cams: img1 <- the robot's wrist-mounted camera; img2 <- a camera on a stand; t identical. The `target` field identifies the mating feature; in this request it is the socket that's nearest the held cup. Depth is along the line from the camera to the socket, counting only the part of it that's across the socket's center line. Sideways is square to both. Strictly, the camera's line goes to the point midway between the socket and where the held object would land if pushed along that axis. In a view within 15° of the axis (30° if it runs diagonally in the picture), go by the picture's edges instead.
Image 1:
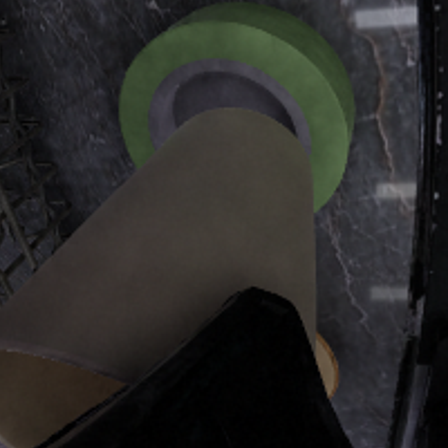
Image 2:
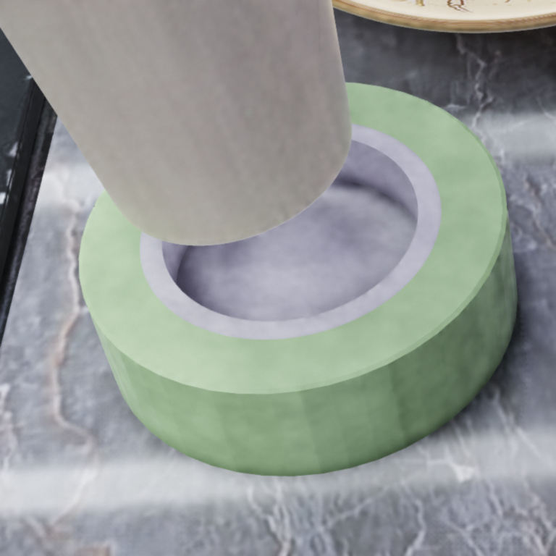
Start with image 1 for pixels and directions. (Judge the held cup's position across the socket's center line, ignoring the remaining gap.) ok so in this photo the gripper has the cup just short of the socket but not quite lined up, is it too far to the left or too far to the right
too far to the right
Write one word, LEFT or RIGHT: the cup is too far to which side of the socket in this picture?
RIGHT
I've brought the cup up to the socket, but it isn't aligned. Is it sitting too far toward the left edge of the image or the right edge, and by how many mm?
The right edge, 12 mm
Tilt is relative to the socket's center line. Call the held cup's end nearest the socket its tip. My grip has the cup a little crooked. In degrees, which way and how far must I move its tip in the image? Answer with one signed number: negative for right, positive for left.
-4°
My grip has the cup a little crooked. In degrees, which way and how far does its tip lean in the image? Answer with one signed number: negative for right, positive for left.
4°
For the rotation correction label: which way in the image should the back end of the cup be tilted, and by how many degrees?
Left, 4°
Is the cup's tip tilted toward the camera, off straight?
No.
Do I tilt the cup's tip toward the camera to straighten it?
Yes.
